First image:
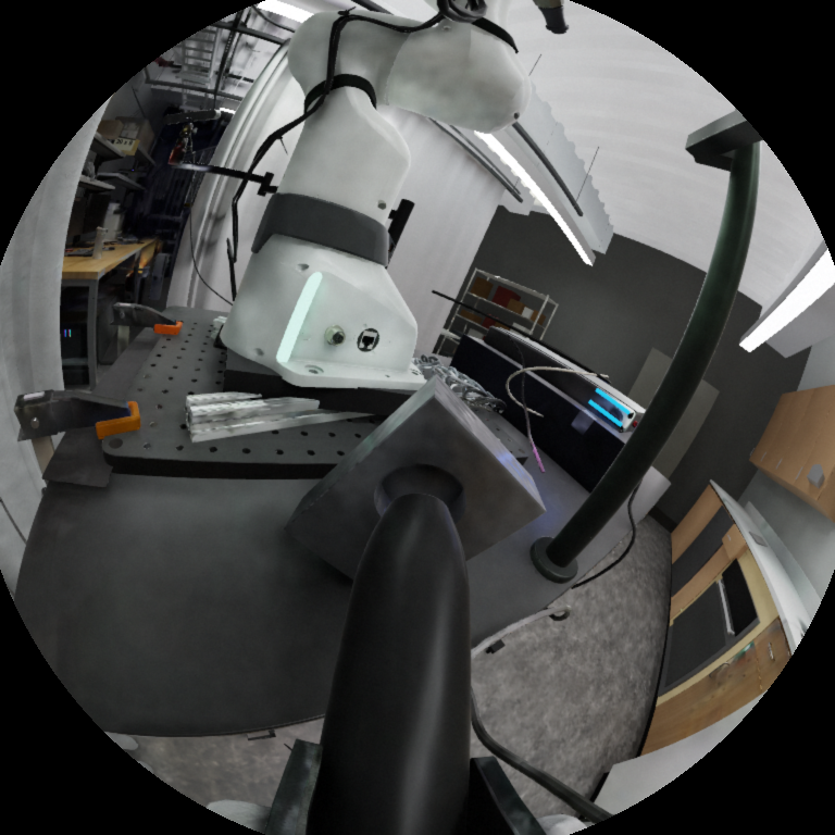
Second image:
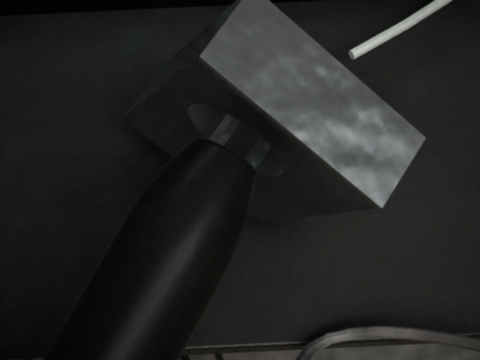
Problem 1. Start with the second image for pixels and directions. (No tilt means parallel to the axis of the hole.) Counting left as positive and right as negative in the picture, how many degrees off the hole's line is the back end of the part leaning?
-6°

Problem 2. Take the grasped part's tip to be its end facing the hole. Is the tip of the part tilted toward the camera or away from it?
toward

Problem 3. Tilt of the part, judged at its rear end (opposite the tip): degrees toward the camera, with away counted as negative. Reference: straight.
-8°

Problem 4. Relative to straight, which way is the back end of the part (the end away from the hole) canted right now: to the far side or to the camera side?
Far side
